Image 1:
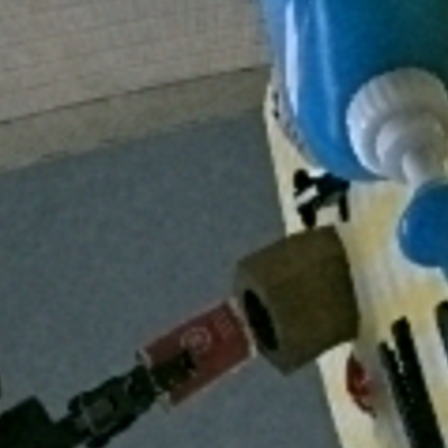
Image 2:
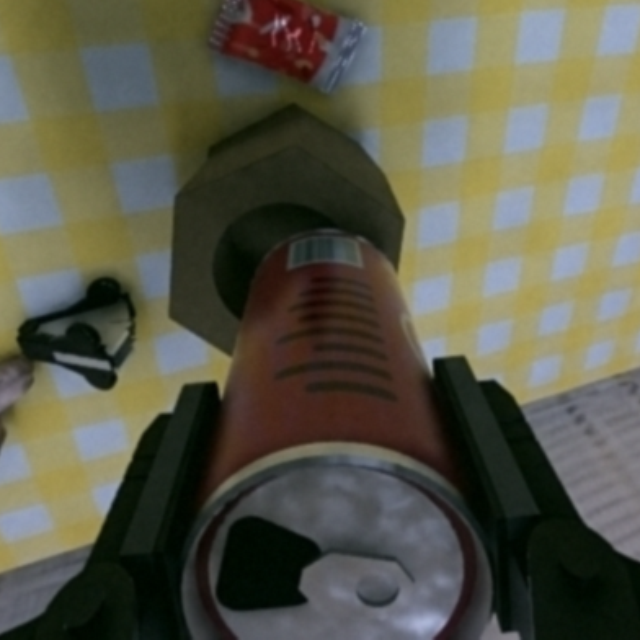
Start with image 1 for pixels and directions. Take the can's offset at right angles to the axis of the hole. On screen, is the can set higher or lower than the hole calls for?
higher

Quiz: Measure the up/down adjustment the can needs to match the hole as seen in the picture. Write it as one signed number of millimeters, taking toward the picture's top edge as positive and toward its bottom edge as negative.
-2.5 mm

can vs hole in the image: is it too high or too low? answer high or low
high

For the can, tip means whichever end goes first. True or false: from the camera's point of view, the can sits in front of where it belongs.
False

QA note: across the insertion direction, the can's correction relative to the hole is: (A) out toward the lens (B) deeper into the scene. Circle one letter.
A

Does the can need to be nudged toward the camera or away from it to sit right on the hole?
Toward it
